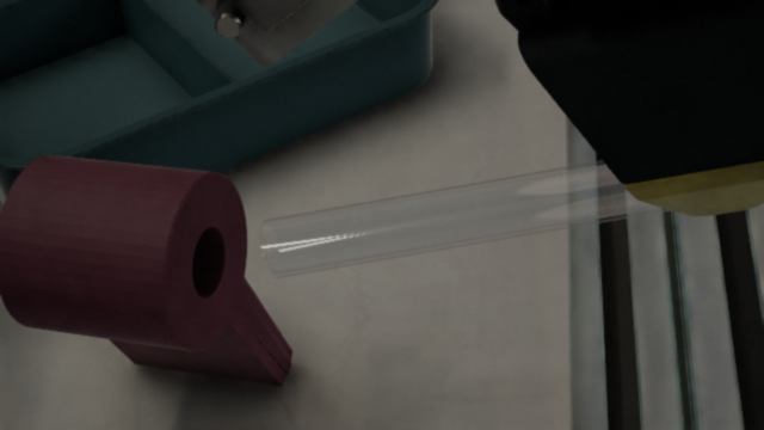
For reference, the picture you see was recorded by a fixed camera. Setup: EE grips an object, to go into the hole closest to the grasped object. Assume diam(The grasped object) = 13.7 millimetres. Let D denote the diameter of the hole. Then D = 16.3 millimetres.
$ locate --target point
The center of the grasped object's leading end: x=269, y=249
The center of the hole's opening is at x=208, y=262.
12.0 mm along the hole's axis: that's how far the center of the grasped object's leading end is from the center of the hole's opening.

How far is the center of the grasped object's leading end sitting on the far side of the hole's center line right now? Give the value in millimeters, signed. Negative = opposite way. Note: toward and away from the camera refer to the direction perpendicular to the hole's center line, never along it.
6

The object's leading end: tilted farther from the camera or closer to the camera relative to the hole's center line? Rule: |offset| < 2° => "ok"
closer

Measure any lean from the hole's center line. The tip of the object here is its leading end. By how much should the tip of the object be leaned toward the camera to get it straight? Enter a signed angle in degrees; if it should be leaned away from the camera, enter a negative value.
-6°

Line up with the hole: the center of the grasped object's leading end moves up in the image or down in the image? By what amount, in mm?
5 mm down

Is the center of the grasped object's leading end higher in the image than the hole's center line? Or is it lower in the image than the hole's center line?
higher

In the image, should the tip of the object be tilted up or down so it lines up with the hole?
up

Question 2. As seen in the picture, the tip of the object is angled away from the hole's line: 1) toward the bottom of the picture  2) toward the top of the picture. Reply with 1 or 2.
1

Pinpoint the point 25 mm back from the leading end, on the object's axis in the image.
x=373, y=231

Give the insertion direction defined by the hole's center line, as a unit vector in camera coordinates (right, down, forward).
[-0.93, -0.10, 0.35]

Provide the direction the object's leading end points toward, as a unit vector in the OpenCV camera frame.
[-0.96, 0.17, 0.23]

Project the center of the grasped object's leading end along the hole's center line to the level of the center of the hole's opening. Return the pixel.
x=222, y=243

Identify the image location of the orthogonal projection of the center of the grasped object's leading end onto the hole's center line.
x=256, y=268
